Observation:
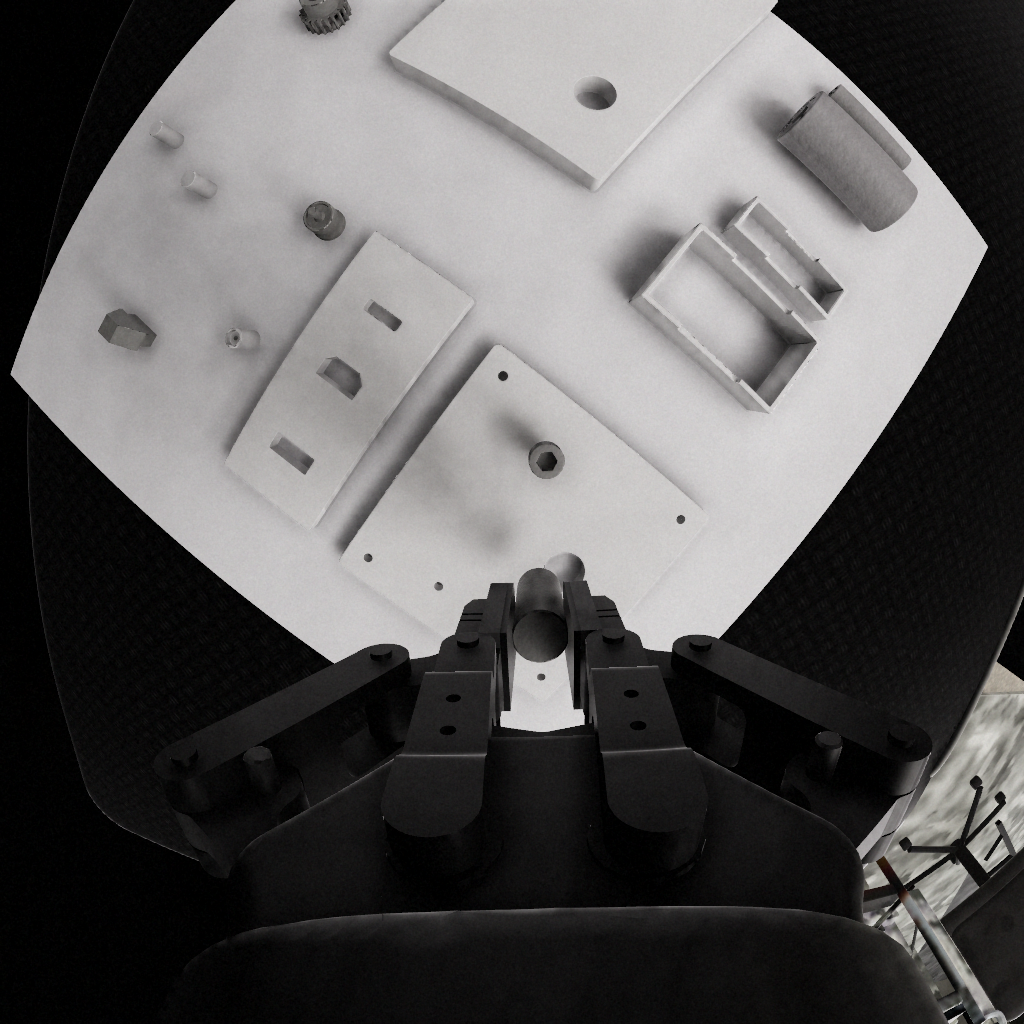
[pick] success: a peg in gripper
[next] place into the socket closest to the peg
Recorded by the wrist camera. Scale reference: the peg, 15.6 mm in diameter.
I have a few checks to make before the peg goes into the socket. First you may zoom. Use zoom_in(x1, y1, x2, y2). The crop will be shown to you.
zoom_in(430, 510, 630, 710)
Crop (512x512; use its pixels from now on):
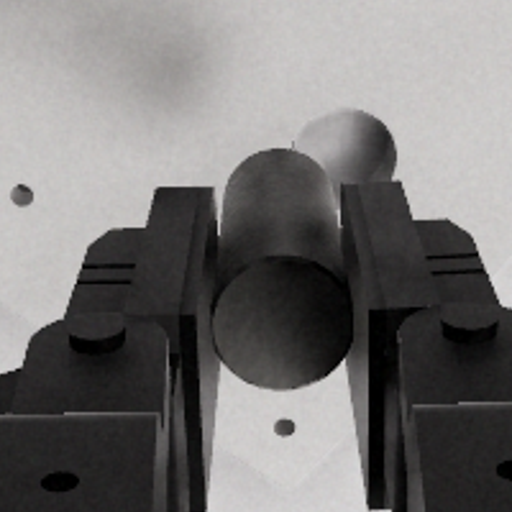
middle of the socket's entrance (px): [343, 159]
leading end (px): [278, 201]
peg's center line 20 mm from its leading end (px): [279, 243]
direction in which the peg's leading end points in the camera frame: [0.04, -0.13, 0.99]
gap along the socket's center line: 21.6 mm
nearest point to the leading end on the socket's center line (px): [357, 213]
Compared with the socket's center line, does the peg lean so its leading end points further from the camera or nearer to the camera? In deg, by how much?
7° further
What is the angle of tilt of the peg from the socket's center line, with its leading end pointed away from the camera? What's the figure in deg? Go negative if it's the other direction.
7
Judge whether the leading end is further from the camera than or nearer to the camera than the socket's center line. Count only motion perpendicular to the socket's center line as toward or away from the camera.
nearer
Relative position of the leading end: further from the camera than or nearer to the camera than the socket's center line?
nearer
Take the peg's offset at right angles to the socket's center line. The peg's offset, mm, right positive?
-10.5 mm
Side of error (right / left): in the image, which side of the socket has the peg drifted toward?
Left
